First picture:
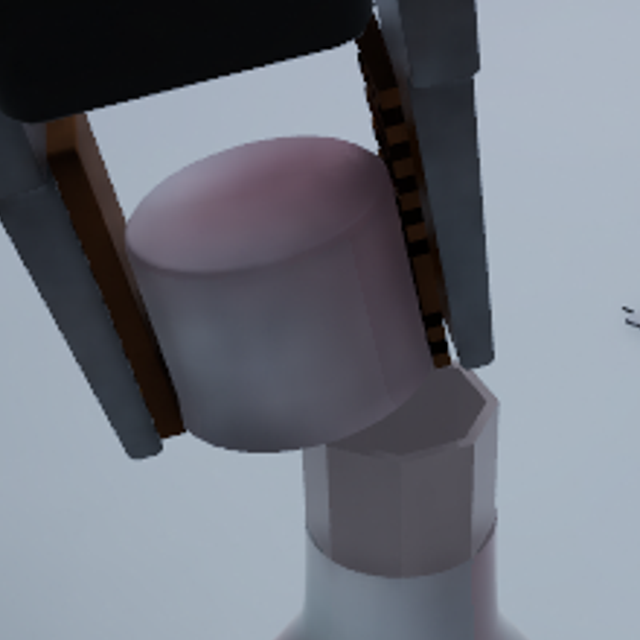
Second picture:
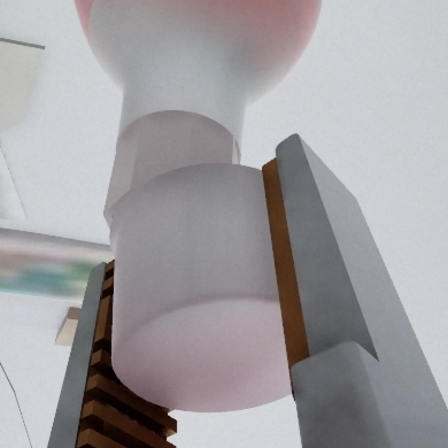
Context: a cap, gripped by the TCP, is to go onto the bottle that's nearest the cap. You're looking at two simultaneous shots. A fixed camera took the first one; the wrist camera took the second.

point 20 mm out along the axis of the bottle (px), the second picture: [157, 328]
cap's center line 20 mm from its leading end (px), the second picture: [221, 348]
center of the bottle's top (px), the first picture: [399, 402]
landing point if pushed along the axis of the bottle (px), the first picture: [306, 423]
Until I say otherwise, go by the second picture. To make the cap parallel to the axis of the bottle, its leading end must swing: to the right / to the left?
right
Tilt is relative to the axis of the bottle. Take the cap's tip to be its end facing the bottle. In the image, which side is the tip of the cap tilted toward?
Left
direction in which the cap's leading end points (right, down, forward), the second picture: [-0.06, -0.71, 0.70]
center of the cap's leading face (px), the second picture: [209, 238]
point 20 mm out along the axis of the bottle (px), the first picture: [398, 258]
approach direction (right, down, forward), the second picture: [0.08, -0.79, 0.60]
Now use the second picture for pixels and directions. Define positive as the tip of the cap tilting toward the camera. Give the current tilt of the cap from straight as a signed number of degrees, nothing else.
-7.7
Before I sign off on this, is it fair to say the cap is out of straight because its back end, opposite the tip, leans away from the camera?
No
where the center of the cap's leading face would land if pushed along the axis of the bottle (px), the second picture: [212, 197]
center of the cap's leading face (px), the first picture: [303, 365]
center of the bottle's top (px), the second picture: [169, 227]
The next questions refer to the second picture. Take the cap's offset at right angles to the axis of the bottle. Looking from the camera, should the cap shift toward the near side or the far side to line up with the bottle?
Far side
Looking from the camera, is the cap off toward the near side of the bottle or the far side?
Near side
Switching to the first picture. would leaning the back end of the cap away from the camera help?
yes
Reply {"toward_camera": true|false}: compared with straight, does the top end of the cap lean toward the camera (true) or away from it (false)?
{"toward_camera": true}
